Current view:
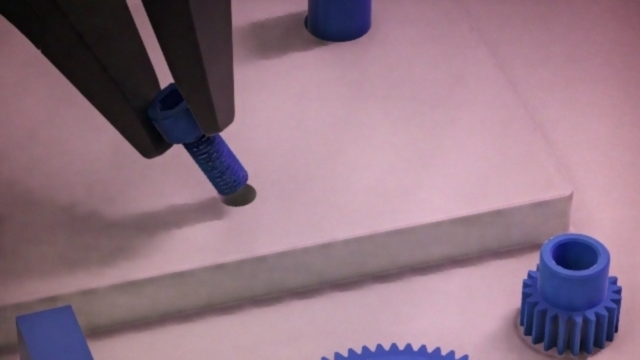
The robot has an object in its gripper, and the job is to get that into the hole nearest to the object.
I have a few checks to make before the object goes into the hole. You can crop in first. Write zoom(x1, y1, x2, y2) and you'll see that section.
zoom(140, 90, 330, 280)
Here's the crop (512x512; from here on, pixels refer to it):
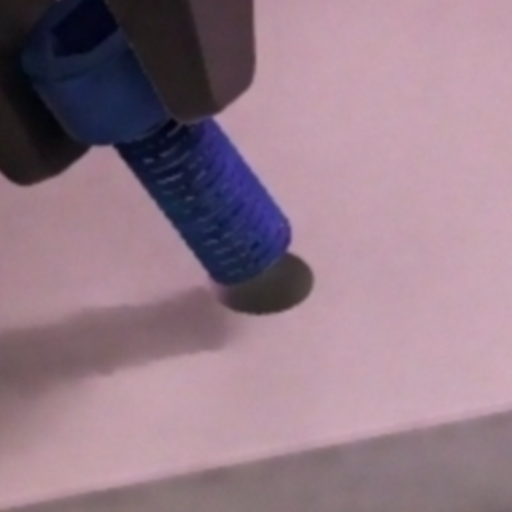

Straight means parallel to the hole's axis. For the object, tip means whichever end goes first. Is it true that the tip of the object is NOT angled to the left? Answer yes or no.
yes

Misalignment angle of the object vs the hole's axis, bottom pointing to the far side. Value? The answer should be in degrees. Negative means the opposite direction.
+1

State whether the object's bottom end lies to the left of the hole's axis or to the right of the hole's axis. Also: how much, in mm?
0.7 mm left

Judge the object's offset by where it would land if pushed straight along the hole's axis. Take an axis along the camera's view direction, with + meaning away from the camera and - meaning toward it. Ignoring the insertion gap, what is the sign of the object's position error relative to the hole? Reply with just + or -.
-
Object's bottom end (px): [252, 252]
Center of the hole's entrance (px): [260, 279]
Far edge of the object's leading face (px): [251, 221]
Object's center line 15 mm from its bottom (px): [167, 131]
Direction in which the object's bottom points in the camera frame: [0.46, 0.68, 0.58]
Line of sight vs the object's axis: 56°
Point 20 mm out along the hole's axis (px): [257, 95]
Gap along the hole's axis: 5.7 mm
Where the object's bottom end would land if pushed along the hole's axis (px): [252, 304]
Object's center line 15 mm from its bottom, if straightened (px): [249, 113]
